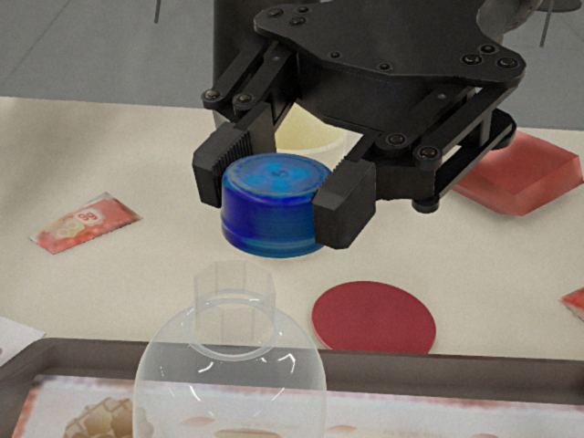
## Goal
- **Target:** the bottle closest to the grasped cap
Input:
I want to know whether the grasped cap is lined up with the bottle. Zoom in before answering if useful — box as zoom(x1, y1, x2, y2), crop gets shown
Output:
zoom(100, 138, 400, 438)
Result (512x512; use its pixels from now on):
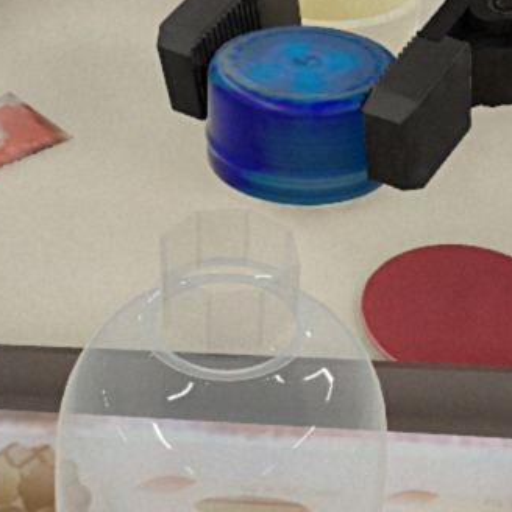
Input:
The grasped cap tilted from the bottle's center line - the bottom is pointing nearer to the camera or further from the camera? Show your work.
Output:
If it were straight, the grasped cap would be seen about 55° from end-on
It's seen about 60° from end-on
Its rear end leans 60 - 55 = 5° further from the camera, so its bottom points nearer to the camera
Answer: nearer
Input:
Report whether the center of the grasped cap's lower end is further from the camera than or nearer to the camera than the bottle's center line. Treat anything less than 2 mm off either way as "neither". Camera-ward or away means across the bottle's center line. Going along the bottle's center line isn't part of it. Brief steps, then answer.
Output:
Bottom at (302, 155), bottle at (228, 250)
Gap along the axis ≈ 25.3 mm
Pushed straight on, it lands at (294, 273)
Its miss has a component of 19.4 px nearer to the camera
Scale that way ≈ 3.64 px/mm
Offset = 19.4 / 3.64 = 5.3 mm
Answer: nearer
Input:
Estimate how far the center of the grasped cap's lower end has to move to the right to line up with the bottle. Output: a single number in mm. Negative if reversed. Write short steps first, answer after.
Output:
Bottom at (302, 155), bottle at (228, 250)
Gap along the axis ≈ 25.3 mm
Pushed straight on, it lands at (294, 273)
Its miss has a component of 66.8 px to the right
Scale that way ≈ 5.65 px/mm
Offset = 66.8 / 5.65 = 11.8 mm
Answer: -11.8
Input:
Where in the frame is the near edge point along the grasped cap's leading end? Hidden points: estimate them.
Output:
(302, 207)
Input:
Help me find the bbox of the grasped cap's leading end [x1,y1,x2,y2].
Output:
[206, 110, 398, 207]
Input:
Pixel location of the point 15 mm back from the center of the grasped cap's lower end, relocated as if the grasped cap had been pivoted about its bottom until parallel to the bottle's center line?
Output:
(308, 77)
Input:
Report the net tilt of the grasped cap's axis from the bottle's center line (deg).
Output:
5°
